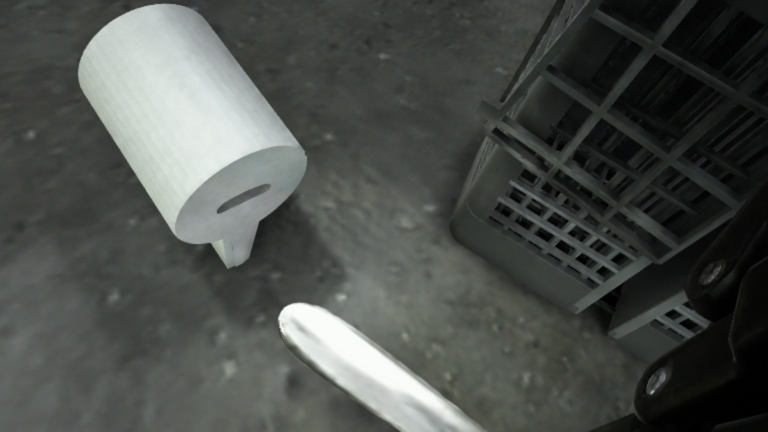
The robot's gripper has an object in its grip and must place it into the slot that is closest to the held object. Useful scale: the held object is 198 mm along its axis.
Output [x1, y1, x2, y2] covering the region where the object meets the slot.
[50, 52, 430, 432]
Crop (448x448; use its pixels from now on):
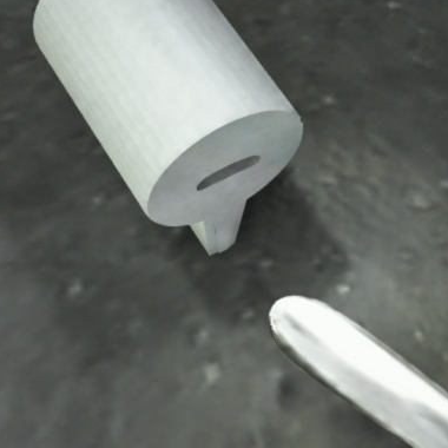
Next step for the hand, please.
Swing the object's tail end 19° left and 6° towards the camera, pivoting on its leading end. Shift the object 7.2 mm right and 4.9 mm away from the camera. Then guide it straight in.
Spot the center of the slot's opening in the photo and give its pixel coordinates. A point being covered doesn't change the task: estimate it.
(229, 170)
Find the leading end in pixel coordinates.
(273, 305)
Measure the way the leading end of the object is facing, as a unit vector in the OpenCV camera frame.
[-0.82, -0.57, 0.09]
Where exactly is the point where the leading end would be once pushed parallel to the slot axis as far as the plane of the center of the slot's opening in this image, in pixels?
(190, 182)
